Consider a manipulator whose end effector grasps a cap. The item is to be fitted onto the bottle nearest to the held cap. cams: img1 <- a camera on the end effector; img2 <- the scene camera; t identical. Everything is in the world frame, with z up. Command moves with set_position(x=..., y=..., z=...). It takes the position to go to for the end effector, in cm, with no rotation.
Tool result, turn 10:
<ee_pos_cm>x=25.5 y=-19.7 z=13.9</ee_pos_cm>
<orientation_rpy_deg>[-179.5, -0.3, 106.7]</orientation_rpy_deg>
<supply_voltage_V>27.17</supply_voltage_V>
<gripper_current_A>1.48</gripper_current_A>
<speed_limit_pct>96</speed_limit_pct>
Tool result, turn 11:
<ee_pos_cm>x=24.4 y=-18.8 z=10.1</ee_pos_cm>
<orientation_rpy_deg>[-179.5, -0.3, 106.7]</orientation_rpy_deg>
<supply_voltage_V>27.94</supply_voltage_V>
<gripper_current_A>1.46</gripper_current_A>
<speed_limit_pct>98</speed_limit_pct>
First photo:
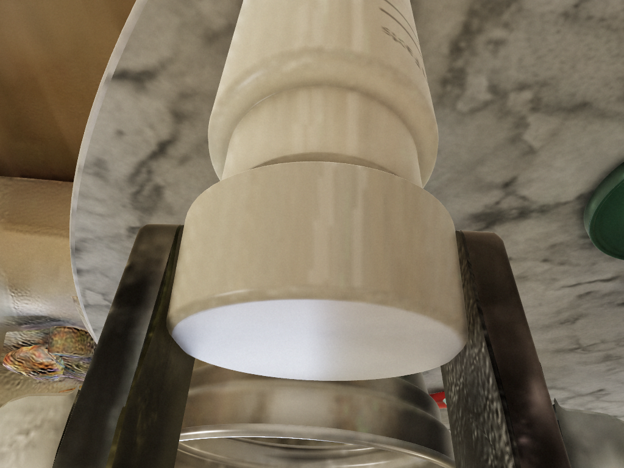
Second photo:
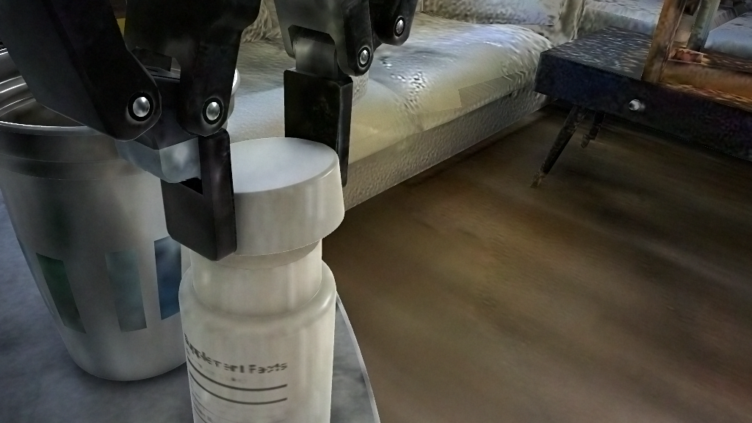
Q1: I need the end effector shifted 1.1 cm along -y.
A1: set_position(x=24.4, y=-19.9, z=10.1)
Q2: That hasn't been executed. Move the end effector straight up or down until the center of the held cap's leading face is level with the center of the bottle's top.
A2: set_position(x=24.4, y=-18.8, z=9.5)
